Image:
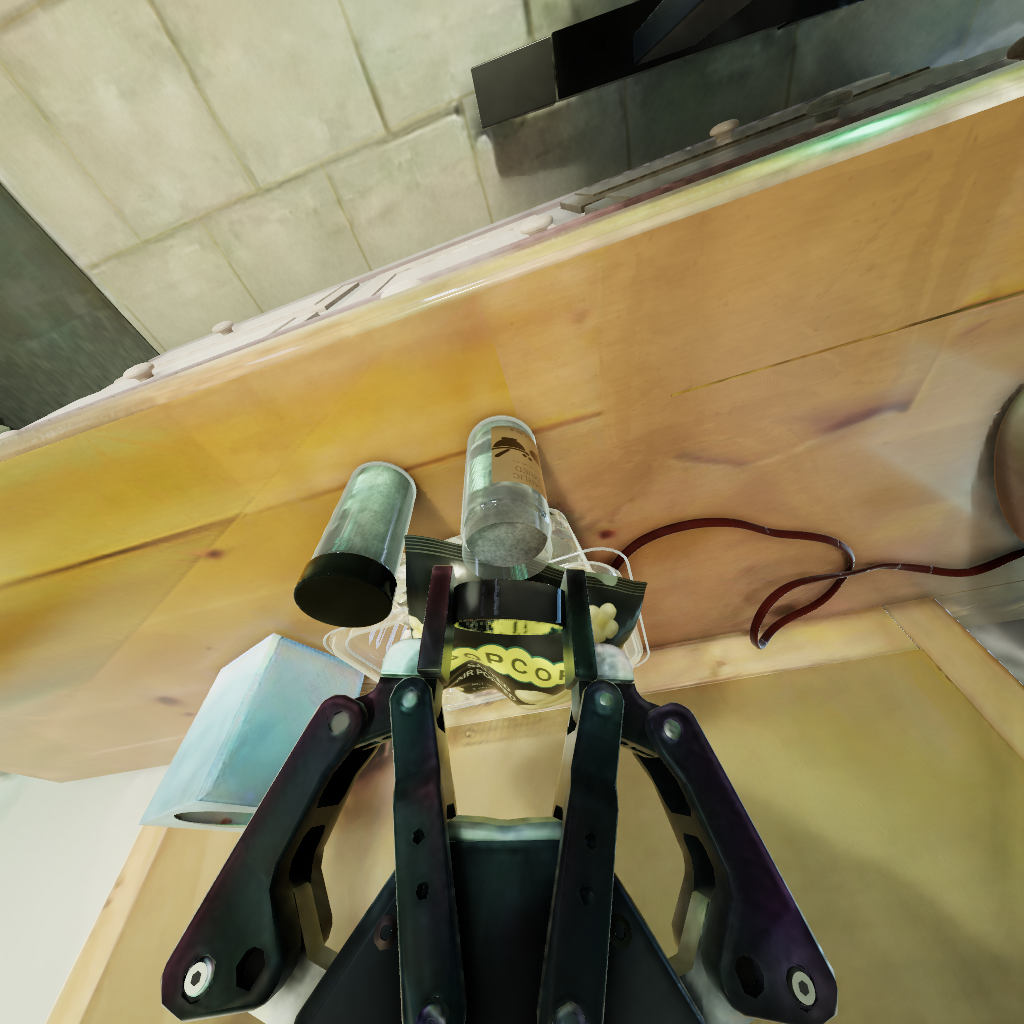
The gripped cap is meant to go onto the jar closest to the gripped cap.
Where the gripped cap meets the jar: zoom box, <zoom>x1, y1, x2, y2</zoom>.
<zoom>380, 450, 600, 670</zoom>
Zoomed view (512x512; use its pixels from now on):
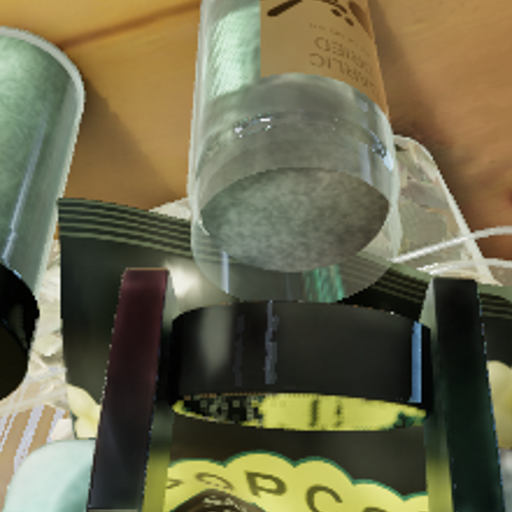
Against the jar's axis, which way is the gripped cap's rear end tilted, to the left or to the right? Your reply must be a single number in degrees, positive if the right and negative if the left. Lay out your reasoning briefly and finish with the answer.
Leading end at (303, 334)
10 mm back along its center line: (300, 395)
If it were straight, that would be at (305, 386)
The difference has a component of 6.4 px to the left
At about 6.17 px/mm, that's 6.4 / 6.17 = 1.0 mm
Its rear end leans asin(1.0 / 10) = 6° that way, so its leading end points to the right
So: -6
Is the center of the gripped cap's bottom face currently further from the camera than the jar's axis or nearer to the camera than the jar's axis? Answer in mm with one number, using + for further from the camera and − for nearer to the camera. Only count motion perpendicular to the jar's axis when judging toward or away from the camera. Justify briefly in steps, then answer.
Leading end at (303, 334), jar at (295, 210)
Gap along the axis ≈ 28.3 mm
Pushed straight on, it lands at (296, 212)
Its miss has a component of 1.8 px further from the camera
Scale that way ≈ 3.57 px/mm
Offset = 1.8 / 3.57 = 0.5 mm
So: 0.5
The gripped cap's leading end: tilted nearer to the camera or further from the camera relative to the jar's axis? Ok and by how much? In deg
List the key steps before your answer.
If it were straight, the gripped cap would be seen about 55° from end-on
It's seen about 78° from end-on
Its rear end leans 78 - 55 = 23° further from the camera, so its leading end points nearer to the camera
So: nearer, 23°
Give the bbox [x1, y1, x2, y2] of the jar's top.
[200, 139, 389, 271]
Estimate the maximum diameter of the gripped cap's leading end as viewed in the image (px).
266 px
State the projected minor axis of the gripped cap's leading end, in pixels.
59 px
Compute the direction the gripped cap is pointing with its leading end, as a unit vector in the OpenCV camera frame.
[0.05, -0.90, 0.42]
